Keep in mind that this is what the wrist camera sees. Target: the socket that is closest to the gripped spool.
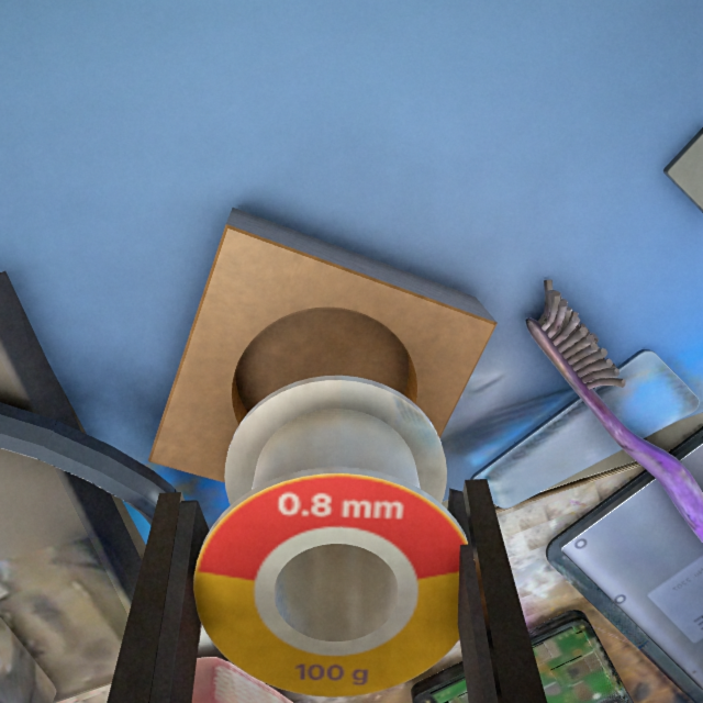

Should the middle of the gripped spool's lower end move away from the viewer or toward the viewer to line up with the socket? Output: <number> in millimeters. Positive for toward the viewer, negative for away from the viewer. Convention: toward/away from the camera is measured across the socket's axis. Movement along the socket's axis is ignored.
3.5
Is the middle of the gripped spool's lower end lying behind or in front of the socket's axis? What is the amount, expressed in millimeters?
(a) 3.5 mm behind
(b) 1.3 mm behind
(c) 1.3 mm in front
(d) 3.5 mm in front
a
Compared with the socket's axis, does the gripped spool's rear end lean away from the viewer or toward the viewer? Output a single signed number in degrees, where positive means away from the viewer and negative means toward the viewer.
0
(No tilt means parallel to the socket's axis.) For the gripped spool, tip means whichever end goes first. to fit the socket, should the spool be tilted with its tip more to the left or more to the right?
left
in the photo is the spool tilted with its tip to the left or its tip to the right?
right
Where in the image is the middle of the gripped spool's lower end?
(336, 474)
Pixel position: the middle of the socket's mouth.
(325, 395)
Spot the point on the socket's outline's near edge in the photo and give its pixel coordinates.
(314, 307)
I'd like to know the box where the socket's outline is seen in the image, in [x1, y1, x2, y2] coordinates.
[232, 307, 417, 473]
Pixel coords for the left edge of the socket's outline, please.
(232, 406)
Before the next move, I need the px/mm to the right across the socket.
3.7
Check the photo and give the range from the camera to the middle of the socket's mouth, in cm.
18.3 cm
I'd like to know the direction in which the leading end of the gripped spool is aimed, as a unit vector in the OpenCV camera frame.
[-0.02, -0.38, 0.92]
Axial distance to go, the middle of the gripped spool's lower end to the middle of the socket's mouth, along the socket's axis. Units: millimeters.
34.0 mm
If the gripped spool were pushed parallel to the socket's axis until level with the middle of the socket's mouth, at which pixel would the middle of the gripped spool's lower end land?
(327, 406)
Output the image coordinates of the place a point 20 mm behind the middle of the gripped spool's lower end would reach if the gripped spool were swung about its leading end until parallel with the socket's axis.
(343, 529)
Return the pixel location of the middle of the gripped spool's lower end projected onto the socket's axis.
(333, 461)
